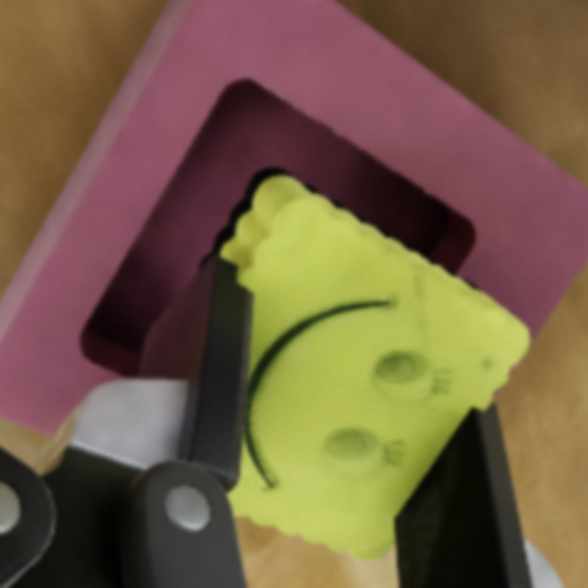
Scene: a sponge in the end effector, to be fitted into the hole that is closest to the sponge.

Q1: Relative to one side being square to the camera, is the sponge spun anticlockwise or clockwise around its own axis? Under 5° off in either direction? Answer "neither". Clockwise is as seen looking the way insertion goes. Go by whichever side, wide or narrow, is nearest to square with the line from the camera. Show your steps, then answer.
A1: Across its leading end, its midline runs from (236, 457) to (382, 228)
Square to the camera, that would run from (186, 420) to (424, 273)
So it's rolled about 29° anticlockwise
=> anticlockwise

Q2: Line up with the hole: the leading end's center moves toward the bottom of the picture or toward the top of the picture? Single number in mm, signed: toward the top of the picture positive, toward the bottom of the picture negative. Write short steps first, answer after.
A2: Leading end at (307, 345), hole at (289, 287)
Gap along the axis ≈ 4.5 mm
Pushed straight in, it lands at (301, 336)
Its miss has a component of 49.5 px toward the bottom of the picture
Scale that way ≈ 5.01 px/mm
Offset = 49.5 / 5.01 = 9.9 mm
=> 9.9

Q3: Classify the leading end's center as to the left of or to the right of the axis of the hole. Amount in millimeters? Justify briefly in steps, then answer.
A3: Leading end at (307, 345), hole at (289, 287)
Gap along the axis ≈ 4.5 mm
Pushed straight in, it lands at (301, 336)
Its miss has a component of 10.8 px to the right
Scale that way ≈ 5.33 px/mm
Offset = 10.8 / 5.33 = 2.0 mm
=> 2.0 mm right
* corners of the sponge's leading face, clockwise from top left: (262, 155), (484, 289), (344, 499), (110, 408)
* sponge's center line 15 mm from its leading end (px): (330, 382)
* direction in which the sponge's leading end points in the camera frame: [-0.32, -0.36, 0.88]
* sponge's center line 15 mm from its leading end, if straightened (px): (329, 382)
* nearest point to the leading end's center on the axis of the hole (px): (294, 296)
